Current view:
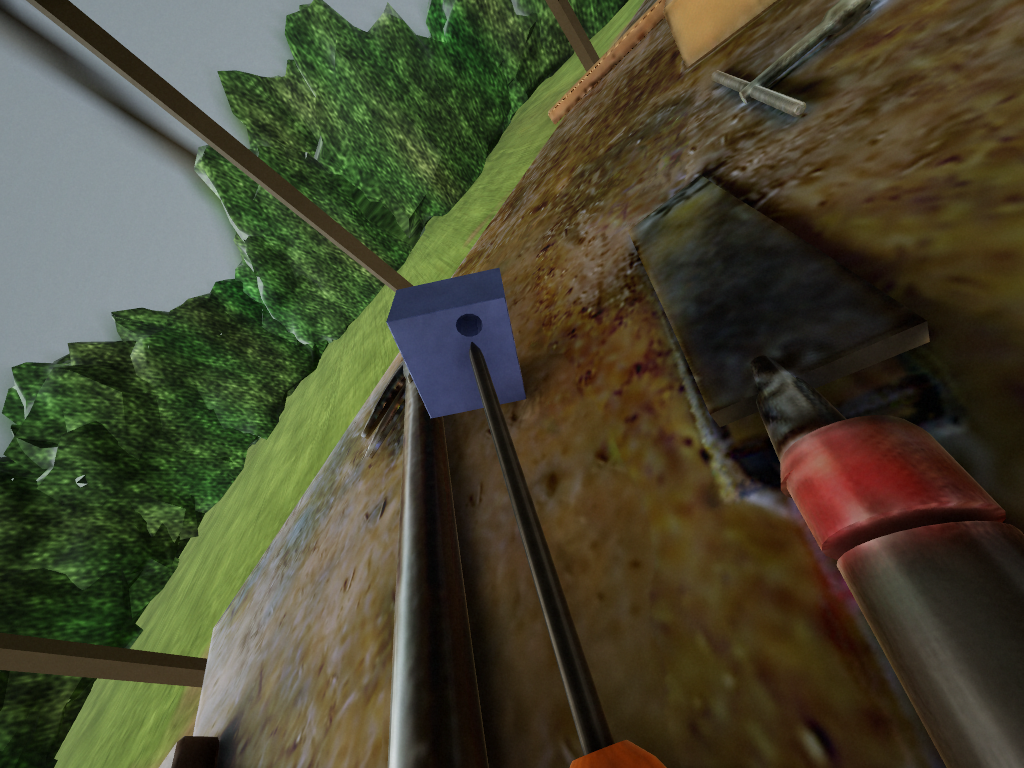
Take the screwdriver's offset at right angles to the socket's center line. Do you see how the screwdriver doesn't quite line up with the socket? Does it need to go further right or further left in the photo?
It needs to go further left.
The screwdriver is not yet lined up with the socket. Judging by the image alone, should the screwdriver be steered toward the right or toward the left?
Toward the left
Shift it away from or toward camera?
Toward
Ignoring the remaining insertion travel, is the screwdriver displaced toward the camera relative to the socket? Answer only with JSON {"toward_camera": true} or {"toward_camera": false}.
{"toward_camera": false}
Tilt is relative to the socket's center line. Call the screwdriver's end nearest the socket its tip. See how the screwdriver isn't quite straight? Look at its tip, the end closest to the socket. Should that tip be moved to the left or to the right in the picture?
Right
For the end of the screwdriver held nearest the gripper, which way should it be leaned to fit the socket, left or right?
left
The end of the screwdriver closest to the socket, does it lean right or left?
It leans left.
